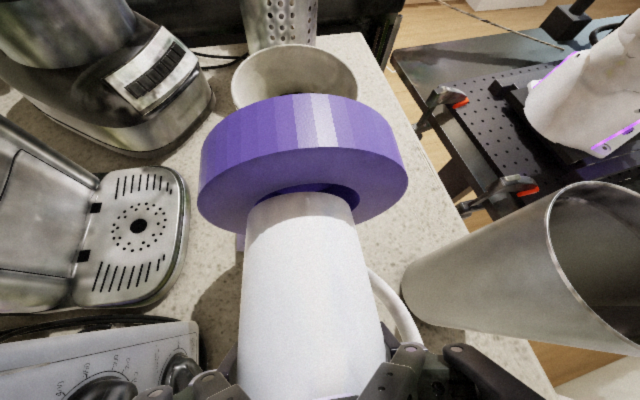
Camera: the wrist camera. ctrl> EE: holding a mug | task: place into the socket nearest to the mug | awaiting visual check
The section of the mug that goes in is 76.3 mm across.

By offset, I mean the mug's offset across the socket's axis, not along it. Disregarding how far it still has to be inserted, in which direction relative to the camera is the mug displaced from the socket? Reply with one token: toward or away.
toward

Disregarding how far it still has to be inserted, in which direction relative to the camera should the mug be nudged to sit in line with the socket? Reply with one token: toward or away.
away

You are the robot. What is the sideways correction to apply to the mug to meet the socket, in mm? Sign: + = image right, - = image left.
+6 mm

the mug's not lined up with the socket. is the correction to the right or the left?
to the right

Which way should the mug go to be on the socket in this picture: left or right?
right
